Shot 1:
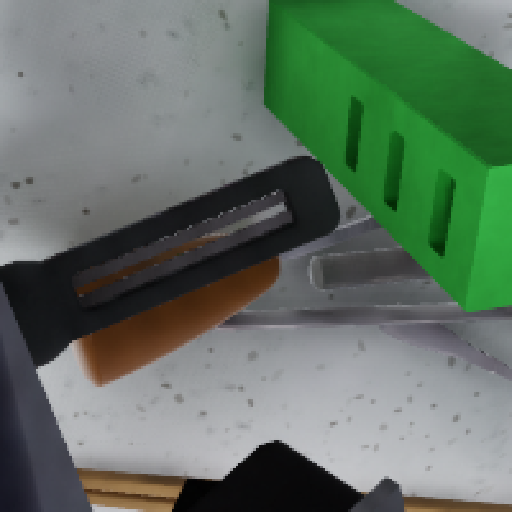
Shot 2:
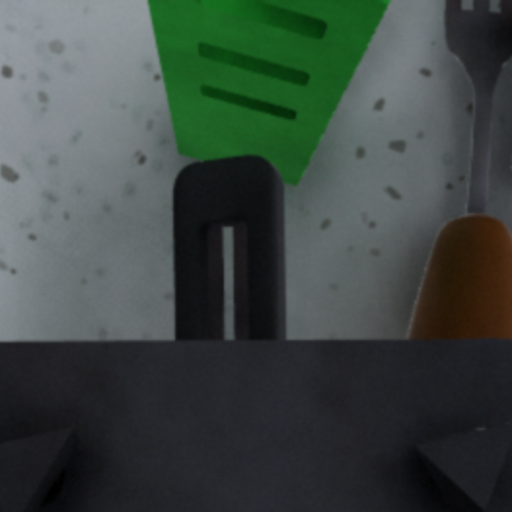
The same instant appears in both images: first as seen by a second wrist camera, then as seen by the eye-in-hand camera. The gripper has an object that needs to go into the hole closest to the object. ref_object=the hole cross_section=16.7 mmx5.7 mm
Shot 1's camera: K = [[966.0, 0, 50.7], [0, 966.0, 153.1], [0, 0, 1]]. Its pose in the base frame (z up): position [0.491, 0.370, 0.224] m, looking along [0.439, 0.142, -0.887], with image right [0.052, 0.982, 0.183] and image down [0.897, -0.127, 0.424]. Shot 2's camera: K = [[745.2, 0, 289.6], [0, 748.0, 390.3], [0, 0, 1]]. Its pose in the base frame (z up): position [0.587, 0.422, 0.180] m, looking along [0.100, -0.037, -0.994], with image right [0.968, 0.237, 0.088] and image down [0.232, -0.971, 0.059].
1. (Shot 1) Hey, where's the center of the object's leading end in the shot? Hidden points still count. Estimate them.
(329,187)

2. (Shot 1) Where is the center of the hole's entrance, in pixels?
(393,170)

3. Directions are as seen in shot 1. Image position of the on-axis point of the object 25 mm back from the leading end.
(211,236)

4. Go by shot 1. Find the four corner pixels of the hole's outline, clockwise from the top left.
(391,126), (405,138), (396,213), (382,200)

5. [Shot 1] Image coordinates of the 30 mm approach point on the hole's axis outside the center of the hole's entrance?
(250,190)

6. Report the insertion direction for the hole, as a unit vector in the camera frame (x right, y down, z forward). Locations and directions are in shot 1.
[0.98, -0.13, 0.14]

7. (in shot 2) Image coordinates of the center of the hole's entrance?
(253,64)

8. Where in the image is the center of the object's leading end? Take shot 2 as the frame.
(227,161)

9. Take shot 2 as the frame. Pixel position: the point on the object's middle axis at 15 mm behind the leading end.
(229,266)

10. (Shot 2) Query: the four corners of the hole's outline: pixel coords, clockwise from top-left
(197,40), (310,73), (306,87), (198,56)

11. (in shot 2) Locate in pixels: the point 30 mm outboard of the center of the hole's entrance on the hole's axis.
(206,264)

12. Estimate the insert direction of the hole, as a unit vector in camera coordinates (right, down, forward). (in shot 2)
[0.24, -0.97, -0.04]

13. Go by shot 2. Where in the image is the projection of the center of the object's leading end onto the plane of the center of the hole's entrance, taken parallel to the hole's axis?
(253,54)

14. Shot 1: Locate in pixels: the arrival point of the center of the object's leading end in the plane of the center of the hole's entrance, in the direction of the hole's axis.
(403,177)

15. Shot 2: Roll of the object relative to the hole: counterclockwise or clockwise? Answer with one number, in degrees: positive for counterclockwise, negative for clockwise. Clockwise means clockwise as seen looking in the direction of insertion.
26

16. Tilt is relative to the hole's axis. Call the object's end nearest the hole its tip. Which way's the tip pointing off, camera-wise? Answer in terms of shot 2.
Away from the camera.

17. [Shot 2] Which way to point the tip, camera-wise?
Toward the camera.

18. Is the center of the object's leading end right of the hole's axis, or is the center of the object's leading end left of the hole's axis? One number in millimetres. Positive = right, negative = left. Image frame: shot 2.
0

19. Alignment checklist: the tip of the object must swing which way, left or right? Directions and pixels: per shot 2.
right

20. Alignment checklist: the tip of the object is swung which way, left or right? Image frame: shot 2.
left

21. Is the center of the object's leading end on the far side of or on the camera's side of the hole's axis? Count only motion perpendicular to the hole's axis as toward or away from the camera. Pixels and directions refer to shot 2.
camera's side

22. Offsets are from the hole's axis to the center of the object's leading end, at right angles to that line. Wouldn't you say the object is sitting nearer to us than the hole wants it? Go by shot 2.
Yes

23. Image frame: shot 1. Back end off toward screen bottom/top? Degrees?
Toward screen bottom, 14°

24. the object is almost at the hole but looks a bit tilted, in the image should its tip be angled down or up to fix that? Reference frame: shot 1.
its tip should be angled down.

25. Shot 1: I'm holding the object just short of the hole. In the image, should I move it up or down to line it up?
up

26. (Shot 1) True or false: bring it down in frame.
False

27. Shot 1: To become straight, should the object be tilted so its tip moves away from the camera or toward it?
It should be tilted so its tip moves away from the camera.

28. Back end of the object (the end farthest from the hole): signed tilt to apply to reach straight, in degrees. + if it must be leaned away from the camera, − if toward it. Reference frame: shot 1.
-4°
